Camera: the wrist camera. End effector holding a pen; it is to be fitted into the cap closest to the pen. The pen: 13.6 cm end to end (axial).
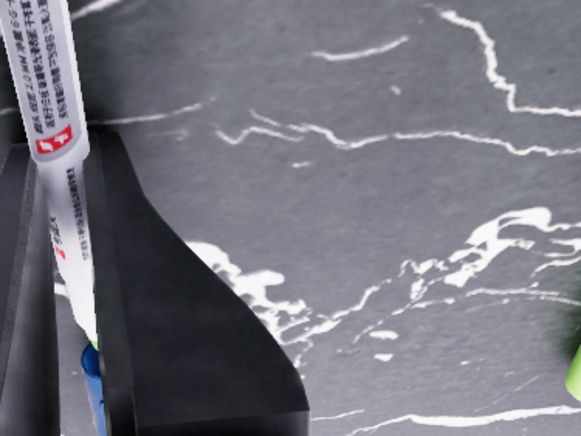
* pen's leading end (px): (99, 348)
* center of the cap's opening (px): (104, 358)
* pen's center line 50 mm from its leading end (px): (76, 231)
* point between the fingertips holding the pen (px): (72, 213)
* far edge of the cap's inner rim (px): (100, 340)
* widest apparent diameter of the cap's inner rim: 41 px
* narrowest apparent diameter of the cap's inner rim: 37 px
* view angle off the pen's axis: 26.8°
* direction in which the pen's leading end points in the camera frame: [0.08, 0.61, 0.79]
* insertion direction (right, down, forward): [0.09, 0.62, 0.78]
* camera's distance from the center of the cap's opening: 26.3 cm
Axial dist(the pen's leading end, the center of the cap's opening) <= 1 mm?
yes
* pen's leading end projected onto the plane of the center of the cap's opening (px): (99, 348)
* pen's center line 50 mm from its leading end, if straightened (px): (71, 226)
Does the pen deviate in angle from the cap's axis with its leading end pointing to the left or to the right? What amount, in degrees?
left, 0.8°
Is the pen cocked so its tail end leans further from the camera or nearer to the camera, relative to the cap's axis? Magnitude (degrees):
nearer, 1.6°
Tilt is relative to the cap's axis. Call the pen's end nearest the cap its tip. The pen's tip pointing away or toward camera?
away
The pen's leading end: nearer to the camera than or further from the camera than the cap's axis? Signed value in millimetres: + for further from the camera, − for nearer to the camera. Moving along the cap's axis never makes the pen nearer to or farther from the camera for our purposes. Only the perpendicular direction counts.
2.5
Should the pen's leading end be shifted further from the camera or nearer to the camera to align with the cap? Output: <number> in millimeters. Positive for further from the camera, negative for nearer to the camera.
-2.5
